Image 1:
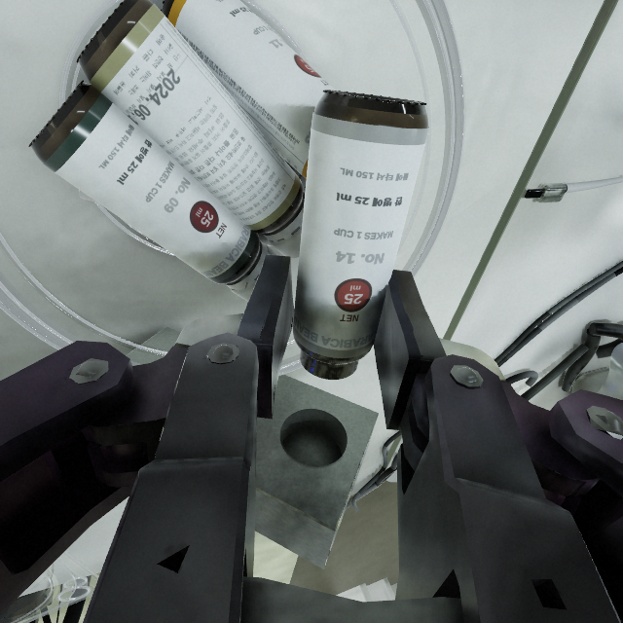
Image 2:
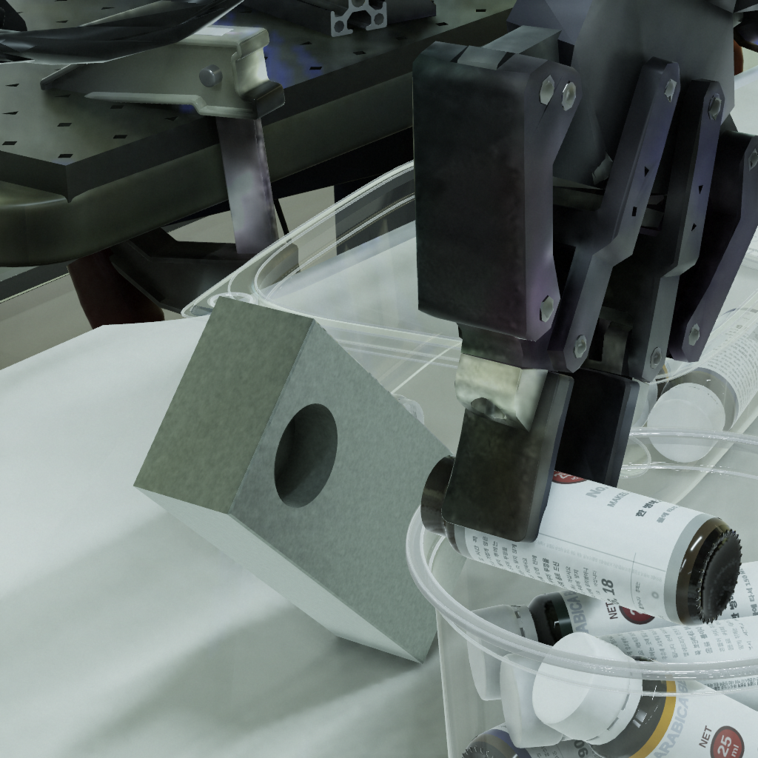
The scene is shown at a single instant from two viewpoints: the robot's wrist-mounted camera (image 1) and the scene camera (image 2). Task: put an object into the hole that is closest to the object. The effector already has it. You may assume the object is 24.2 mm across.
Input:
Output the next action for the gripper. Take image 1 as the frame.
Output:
Move the object 0.5 mm left. Then slide it straight in.
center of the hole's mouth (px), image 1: (313, 435)
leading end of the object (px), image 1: (328, 358)
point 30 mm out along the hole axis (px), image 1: (323, 378)
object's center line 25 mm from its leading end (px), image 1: (341, 289)
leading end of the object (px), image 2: (443, 494)
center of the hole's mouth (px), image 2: (306, 455)
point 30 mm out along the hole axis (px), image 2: (412, 485)
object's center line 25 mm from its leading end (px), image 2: (537, 522)
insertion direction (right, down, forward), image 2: [-0.82, -0.21, 0.53]
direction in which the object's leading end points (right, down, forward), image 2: [-0.82, -0.23, 0.53]
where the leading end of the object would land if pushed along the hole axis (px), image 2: (305, 455)
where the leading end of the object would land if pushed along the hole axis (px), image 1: (315, 435)
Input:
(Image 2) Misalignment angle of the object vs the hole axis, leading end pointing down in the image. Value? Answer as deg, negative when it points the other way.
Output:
-1
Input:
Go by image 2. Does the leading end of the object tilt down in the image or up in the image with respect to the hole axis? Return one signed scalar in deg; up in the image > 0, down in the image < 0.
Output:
1
